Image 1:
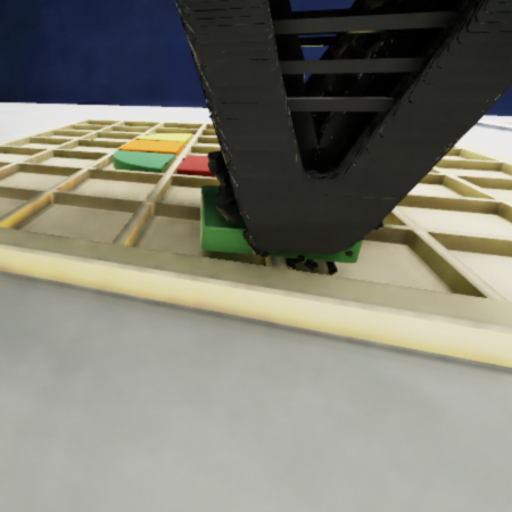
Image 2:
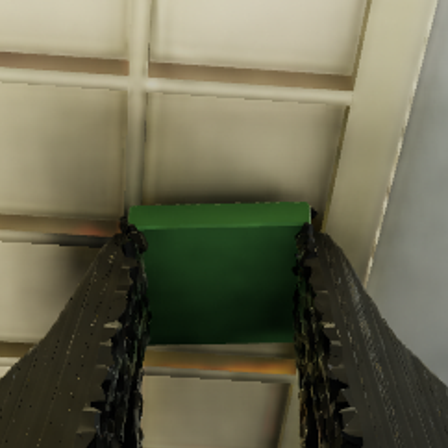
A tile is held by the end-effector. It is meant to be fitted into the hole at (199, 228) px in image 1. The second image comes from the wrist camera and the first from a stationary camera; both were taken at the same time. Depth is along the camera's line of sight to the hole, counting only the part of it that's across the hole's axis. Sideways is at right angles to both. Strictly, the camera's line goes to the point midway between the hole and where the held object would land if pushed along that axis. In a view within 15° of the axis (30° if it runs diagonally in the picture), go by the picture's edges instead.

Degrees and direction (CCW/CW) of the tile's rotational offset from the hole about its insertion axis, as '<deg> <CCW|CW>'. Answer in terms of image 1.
6 CCW
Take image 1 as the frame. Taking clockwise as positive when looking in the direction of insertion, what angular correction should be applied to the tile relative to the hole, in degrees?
6°
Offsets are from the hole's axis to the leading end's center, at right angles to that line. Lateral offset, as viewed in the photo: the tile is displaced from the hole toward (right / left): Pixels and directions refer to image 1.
Right
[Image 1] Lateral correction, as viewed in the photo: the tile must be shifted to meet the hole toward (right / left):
Left
